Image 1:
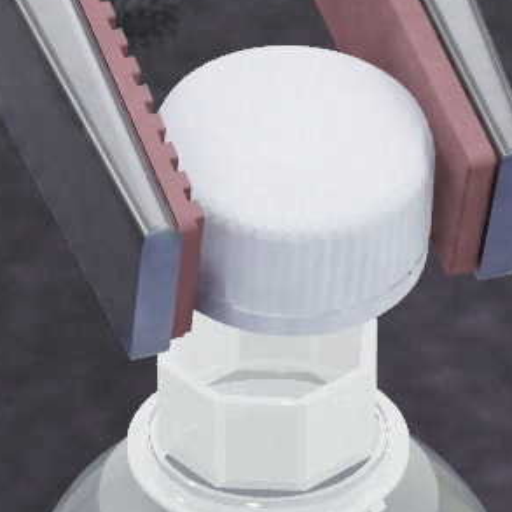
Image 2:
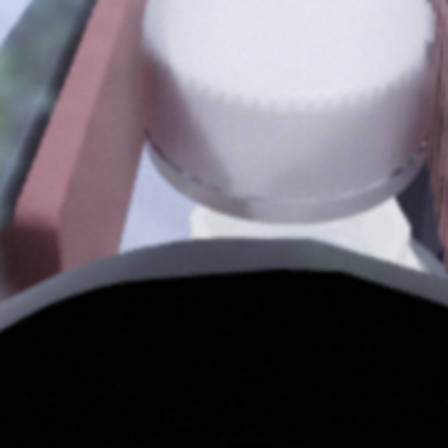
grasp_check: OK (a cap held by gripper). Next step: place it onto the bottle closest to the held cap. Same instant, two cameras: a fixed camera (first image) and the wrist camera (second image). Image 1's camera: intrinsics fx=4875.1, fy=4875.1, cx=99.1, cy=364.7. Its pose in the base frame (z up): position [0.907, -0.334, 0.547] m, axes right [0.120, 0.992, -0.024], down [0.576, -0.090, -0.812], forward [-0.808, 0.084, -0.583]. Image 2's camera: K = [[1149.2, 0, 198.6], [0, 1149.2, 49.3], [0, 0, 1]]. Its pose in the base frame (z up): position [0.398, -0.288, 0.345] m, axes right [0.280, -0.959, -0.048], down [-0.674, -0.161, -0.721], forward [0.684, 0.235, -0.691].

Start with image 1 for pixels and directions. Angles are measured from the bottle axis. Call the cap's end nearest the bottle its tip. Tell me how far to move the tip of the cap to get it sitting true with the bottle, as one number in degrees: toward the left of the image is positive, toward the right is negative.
-3°
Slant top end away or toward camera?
away
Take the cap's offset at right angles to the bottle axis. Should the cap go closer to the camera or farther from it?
Farther
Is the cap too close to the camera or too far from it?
Too close
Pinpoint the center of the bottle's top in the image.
(267, 341)
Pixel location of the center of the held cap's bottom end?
(286, 237)
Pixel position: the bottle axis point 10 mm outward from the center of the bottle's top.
(266, 265)
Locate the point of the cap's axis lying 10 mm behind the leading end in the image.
(291, 168)
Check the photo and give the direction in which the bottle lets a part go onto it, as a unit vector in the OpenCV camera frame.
[0.02, 0.81, 0.58]
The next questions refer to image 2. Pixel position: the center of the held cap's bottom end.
(284, 128)
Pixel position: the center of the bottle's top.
(299, 222)
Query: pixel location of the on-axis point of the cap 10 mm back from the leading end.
(287, 51)
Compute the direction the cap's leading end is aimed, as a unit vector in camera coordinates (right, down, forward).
[0.02, 0.83, 0.56]
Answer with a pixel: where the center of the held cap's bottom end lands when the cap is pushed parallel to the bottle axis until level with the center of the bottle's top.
(284, 211)
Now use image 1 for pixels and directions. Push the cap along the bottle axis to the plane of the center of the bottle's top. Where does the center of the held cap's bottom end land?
(287, 345)
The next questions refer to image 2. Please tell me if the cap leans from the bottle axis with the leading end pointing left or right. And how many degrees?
1 deg left
